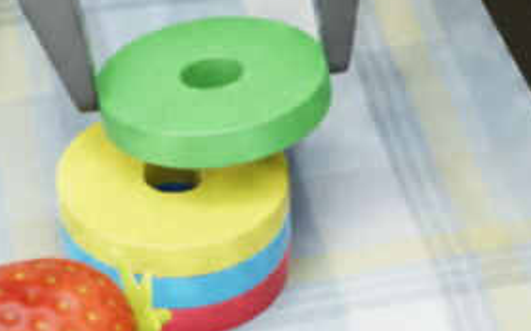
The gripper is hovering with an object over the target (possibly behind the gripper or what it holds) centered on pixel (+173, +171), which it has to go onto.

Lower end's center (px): x=218, y=107

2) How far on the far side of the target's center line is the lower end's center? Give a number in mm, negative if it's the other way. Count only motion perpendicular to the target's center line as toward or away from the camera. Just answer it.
6.9

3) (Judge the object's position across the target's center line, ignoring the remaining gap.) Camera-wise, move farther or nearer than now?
Nearer
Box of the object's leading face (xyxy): [101, 49, 331, 170]
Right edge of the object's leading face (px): x=332, y=93

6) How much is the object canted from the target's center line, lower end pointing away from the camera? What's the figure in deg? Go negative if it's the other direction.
-7

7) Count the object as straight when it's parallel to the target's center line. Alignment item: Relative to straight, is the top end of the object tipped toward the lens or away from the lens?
The top end is tipped 7° away from the lens.
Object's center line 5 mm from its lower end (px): x=214, y=84
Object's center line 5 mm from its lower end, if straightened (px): x=217, y=86
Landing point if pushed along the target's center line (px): x=219, y=148

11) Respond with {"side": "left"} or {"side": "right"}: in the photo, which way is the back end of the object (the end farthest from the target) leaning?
{"side": "left"}

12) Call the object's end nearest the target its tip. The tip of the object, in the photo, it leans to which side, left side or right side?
right
